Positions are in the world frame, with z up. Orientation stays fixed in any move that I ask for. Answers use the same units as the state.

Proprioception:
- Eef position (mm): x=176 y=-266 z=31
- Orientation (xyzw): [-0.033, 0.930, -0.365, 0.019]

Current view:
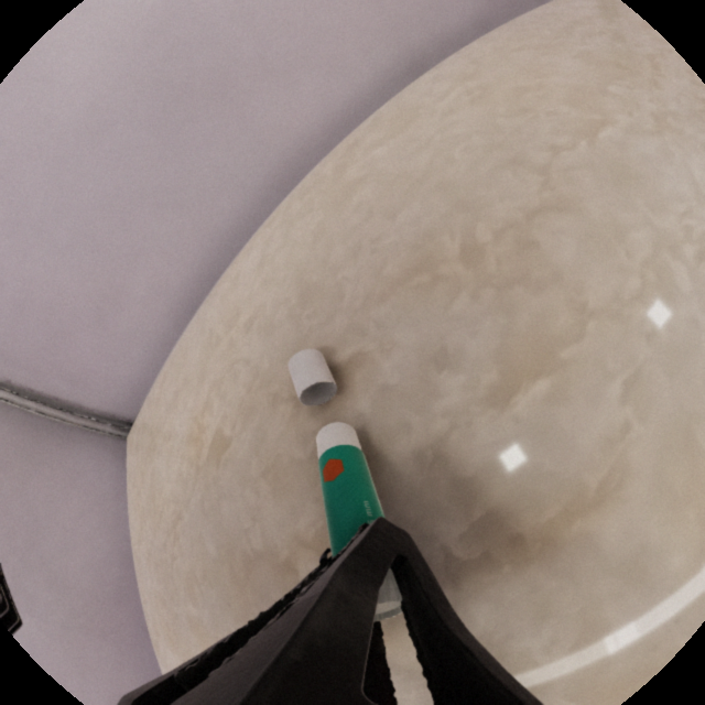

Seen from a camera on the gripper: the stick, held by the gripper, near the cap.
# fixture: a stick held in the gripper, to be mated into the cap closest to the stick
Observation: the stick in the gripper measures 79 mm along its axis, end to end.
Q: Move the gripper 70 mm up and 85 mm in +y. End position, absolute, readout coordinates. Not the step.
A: x=176 y=-181 z=101
